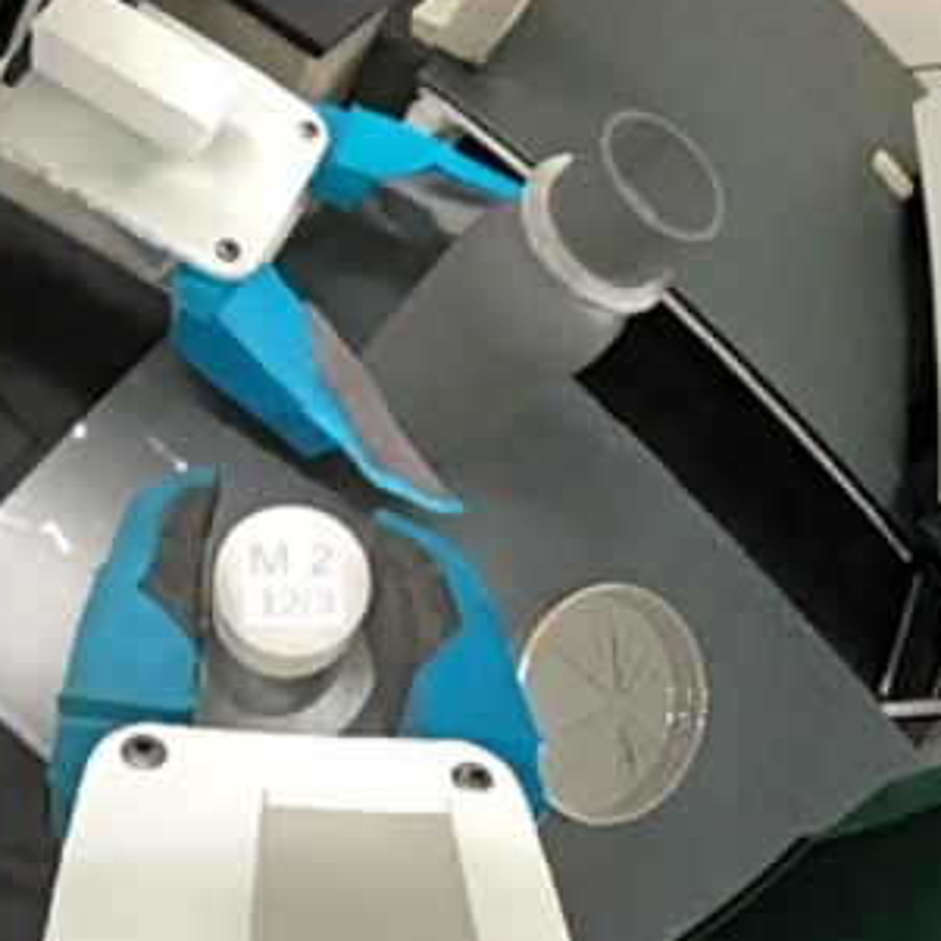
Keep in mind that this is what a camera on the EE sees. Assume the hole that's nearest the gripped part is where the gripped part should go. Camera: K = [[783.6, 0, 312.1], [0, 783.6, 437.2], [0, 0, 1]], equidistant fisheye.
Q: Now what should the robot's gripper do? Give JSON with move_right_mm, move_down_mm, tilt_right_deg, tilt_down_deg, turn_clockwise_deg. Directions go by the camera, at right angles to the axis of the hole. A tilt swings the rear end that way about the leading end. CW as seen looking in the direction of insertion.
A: {"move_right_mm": 0.8, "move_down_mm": 11.2, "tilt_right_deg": 9, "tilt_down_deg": 10, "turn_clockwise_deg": 0}
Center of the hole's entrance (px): (274, 645)
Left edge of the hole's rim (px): (202, 644)
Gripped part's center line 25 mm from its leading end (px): (292, 580)
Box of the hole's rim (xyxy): [202, 574, 343, 717]
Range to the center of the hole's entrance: 24.0 cm
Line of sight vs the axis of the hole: 12°
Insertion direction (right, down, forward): [-0.26, 0.27, 0.93]
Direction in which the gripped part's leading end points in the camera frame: [-0.09, 0.44, 0.89]
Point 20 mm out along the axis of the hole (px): (289, 644)
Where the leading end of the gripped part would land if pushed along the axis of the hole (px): (271, 609)
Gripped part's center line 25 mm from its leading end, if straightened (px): (308, 597)
